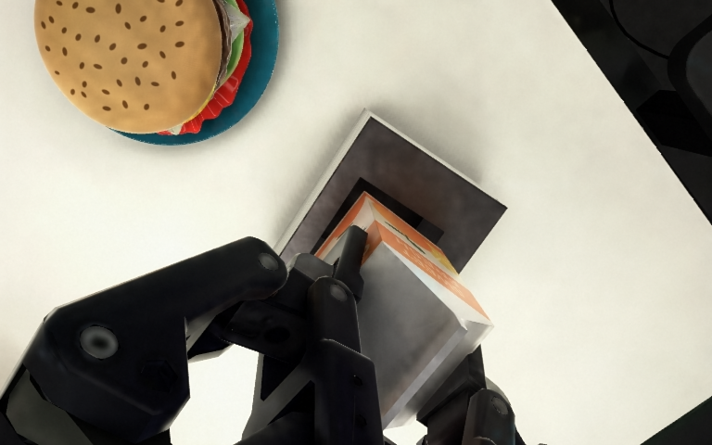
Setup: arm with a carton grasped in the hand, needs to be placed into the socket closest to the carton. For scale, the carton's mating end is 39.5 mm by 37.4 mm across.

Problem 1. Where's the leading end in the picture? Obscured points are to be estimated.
(374, 256)
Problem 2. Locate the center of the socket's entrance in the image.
(375, 244)
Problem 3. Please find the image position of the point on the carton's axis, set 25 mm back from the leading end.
(380, 276)
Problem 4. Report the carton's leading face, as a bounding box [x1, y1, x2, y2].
[306, 190, 441, 319]
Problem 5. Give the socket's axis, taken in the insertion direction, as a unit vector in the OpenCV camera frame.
[-0.03, -0.26, 0.97]
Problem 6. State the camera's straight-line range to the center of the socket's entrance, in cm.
23.8 cm
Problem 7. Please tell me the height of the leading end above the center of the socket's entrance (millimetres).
4.5
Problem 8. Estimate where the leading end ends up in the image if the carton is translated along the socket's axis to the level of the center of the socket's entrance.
(373, 253)
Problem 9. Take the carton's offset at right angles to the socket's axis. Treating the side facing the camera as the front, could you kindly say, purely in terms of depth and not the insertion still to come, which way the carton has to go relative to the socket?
Toward the front
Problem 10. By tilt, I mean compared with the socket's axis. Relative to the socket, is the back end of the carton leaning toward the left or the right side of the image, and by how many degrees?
Toward the right side, 1.6 degrees
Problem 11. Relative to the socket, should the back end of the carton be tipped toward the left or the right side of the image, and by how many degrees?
Toward the left side, 1.6 degrees
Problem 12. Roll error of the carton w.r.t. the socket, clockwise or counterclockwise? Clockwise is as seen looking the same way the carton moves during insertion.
Clockwise
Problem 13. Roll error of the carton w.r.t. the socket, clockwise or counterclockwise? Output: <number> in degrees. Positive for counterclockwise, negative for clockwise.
-4.6
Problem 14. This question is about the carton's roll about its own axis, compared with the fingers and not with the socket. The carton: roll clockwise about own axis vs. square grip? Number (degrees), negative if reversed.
+0.7
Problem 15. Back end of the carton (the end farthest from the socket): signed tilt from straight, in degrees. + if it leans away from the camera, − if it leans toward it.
-1.6°
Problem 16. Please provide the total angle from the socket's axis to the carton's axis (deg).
2.3
